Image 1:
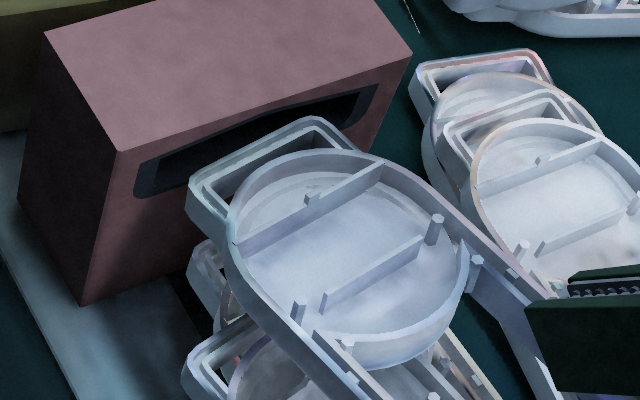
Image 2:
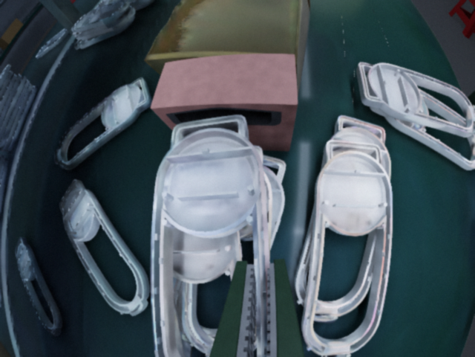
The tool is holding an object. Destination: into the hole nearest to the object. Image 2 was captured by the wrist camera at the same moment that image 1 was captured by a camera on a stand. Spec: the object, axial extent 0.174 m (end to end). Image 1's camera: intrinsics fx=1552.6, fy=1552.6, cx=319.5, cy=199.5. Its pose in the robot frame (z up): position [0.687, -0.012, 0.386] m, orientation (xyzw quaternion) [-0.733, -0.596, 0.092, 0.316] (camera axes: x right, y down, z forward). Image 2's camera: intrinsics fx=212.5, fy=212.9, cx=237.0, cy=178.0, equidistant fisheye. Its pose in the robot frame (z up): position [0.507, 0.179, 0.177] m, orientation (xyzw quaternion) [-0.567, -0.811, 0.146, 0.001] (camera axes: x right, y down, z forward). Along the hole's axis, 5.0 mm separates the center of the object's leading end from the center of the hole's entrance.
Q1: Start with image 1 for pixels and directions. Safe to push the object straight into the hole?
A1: Not yet. Tilt the object's back end 11° left and 2° farther from the camera, pivoting on its leading end. Move the object 5.8 mm right and 4.0 mm farther from the camera. Then push it straight in.
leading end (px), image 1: (247, 157)
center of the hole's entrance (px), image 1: (259, 136)
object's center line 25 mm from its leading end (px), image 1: (307, 215)
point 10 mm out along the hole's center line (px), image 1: (278, 164)
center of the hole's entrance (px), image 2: (221, 116)
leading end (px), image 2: (210, 123)
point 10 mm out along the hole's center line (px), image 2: (219, 130)
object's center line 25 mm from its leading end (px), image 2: (209, 157)
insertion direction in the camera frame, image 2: [0.09, -0.97, 0.23]
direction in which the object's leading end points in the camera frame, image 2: [-0.03, -0.93, 0.37]
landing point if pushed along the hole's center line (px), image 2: (211, 116)
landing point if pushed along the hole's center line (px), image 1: (238, 143)
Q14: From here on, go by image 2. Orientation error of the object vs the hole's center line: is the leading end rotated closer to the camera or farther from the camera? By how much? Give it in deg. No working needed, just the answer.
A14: 10° farther
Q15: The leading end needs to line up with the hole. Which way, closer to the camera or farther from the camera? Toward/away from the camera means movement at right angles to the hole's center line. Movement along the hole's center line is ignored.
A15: closer
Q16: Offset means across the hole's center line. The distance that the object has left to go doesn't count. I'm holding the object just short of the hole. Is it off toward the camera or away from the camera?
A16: It's off away from the camera.
